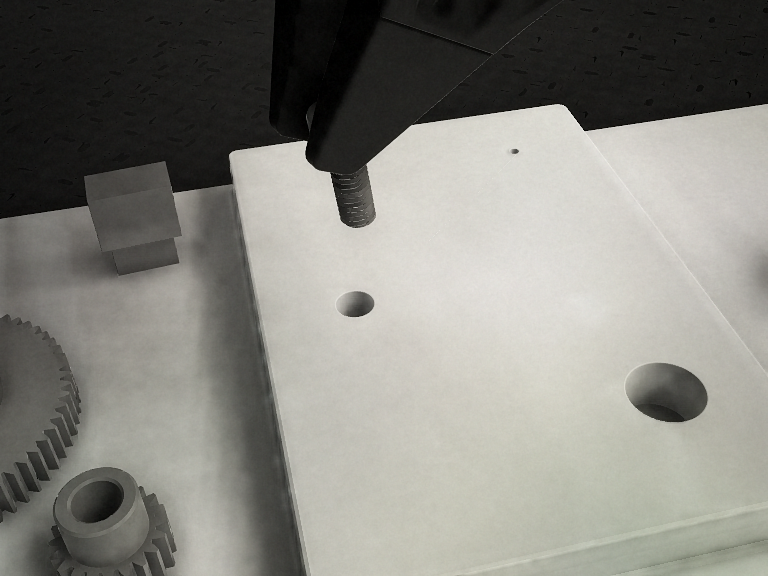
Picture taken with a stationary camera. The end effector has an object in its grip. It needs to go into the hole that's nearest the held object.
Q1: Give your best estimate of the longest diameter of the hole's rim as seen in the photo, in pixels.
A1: 37 px

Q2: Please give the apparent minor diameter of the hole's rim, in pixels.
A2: 25 px

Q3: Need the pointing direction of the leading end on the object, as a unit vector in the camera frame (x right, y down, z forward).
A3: [0.14, 0.70, 0.70]

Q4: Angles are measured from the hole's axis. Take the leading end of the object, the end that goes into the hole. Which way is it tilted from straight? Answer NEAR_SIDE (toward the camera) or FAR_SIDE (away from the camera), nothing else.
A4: FAR_SIDE

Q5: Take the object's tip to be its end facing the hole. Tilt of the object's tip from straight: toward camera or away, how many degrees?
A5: Away, 3°

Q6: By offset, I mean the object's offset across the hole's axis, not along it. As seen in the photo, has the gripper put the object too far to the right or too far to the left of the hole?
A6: It has put it too far to the right.

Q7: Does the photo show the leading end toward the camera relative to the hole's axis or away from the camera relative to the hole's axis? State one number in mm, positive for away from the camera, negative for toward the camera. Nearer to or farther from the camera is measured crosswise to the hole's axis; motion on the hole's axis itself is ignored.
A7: 1

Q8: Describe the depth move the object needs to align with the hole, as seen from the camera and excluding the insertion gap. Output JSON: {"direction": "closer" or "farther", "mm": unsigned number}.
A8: {"direction": "closer", "mm": 1}

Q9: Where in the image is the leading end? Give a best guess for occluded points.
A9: [358, 216]

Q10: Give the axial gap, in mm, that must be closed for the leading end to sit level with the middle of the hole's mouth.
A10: 25 mm

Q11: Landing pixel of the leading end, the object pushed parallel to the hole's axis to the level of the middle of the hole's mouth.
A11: [362, 299]

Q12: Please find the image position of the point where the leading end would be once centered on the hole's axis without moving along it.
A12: [349, 220]

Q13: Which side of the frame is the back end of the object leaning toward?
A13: Left

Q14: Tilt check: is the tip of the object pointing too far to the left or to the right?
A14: right

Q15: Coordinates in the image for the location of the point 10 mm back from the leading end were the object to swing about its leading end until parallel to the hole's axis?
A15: [356, 179]

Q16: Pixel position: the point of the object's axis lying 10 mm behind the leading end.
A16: [351, 181]

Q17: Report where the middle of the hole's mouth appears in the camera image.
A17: [354, 303]

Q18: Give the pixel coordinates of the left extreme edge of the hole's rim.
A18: [335, 304]
